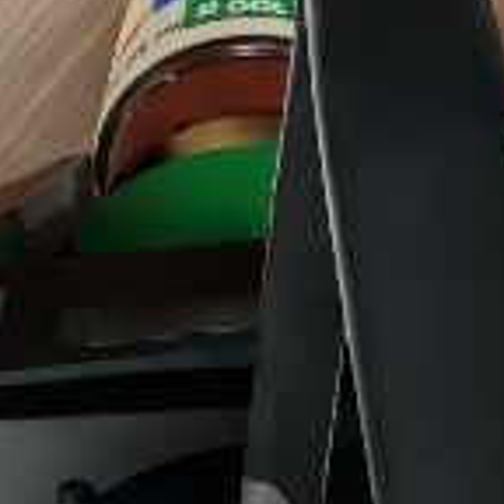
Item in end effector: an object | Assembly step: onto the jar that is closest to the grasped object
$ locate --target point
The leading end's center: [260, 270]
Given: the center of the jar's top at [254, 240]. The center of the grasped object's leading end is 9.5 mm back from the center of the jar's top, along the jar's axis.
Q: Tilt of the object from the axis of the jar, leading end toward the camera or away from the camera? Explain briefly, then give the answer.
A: If it were straight, the object would be seen about 41° from end-on
It's seen about 54° from end-on
Its tail end leans 54 - 41 = 13° away from the camera, so its leading end points toward the camera
So: Toward
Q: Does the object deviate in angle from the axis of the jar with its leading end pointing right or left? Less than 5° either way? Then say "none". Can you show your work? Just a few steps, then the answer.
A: Leading end at [260, 270]
10 mm back along its center line: [262, 317]
If it were straight, that would be at [261, 308]
The difference has a component of 0.3 px right
At about 5.73 px/mm, that's 0.3 / 5.73 = 0.1 mm
Its tail end leans asin(0.1 / 10) = 1° that way, so its leading end points left
So: none
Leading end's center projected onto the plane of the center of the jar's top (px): [259, 237]
